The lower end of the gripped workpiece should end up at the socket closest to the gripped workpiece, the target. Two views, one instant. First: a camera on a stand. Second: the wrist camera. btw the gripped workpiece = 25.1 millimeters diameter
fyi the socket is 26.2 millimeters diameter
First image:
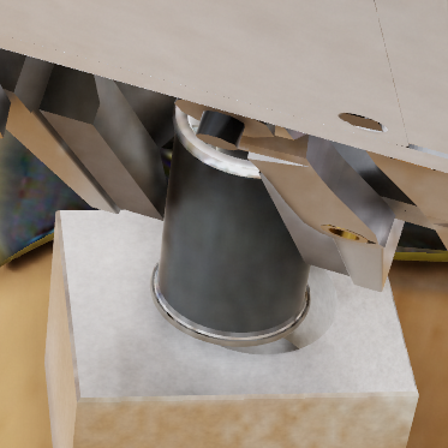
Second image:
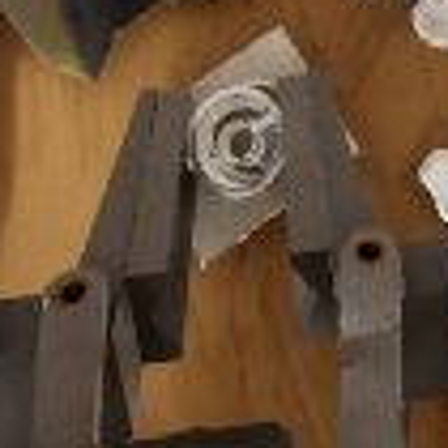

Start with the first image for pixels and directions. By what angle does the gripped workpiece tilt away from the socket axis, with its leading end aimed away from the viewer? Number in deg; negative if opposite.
-3
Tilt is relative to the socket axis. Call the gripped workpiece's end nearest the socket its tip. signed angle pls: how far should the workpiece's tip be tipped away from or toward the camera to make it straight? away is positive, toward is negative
+3°
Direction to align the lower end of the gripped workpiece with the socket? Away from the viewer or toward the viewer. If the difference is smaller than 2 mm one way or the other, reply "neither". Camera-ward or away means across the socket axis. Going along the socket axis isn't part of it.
Away
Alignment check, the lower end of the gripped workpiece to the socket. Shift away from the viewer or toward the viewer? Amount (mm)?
Away, 3 mm
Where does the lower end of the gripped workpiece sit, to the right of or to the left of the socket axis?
Left
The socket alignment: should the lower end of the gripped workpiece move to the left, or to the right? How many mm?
Right, 4 mm
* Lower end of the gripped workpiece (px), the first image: [230, 292]
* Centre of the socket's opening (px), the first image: [254, 294]
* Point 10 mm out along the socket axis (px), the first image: [262, 248]
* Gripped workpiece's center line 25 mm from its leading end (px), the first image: [249, 165]
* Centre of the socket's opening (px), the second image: [253, 128]
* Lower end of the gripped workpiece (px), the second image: [243, 145]
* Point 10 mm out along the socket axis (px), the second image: [253, 128]
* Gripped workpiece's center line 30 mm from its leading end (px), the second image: [237, 140]
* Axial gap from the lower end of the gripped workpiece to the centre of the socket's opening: 3 mm
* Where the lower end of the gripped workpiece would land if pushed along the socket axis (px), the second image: [244, 144]
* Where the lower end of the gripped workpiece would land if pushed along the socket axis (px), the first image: [228, 303]
